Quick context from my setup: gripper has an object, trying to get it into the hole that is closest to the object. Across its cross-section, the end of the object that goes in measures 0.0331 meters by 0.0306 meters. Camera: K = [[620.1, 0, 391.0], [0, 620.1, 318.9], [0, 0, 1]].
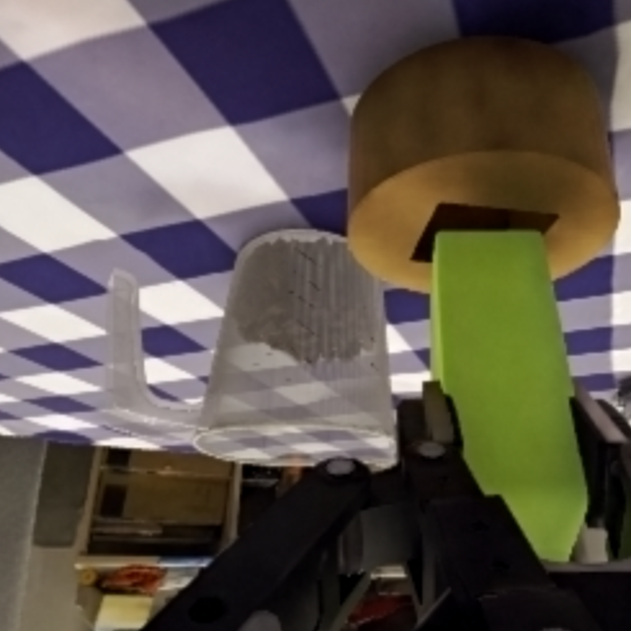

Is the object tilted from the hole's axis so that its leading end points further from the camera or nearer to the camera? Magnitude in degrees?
Further, 11 degrees

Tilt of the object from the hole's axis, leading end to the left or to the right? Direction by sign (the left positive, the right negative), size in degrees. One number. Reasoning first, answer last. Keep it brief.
Leading end at (482, 259)
50 mm back along its center line: (498, 399)
If it were straight, that would be at (493, 412)
The difference has a component of 5.7 px to the right
At about 3.61 px/mm, that's 5.7 / 3.61 = 1.6 mm
Its back end leans asin(1.6 / 50) = 2° that way, so its leading end points to the left
Final answer: 2

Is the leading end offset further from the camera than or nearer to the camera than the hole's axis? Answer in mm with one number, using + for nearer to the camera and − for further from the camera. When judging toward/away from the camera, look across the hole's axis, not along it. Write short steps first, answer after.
Leading end at (482, 259), hole at (480, 239)
Gap along the axis ≈ 3.3 mm
Pushed straight in, it lands at (481, 250)
Its miss has a component of 11.5 px further from the camera
Scale that way ≈ 1.6 px/mm
Offset = 11.5 / 1.6 = 7.2 mm
Final answer: -7.2

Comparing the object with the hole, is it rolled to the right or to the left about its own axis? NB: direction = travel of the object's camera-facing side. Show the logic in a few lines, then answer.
Across its leading end, its midline runs from (434, 259) to (530, 259)
Matched to the hole, that would run from (435, 253) to (527, 265)
So it's rolled about 11° to the left
Final answer: Left

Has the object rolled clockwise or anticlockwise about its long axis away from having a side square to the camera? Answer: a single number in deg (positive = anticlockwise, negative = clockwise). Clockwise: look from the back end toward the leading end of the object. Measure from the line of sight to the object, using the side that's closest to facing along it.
-12
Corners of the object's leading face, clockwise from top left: (437, 227), (539, 227), (521, 287), (431, 287)
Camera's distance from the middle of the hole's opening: 19.7 cm
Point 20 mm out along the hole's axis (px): (484, 296)
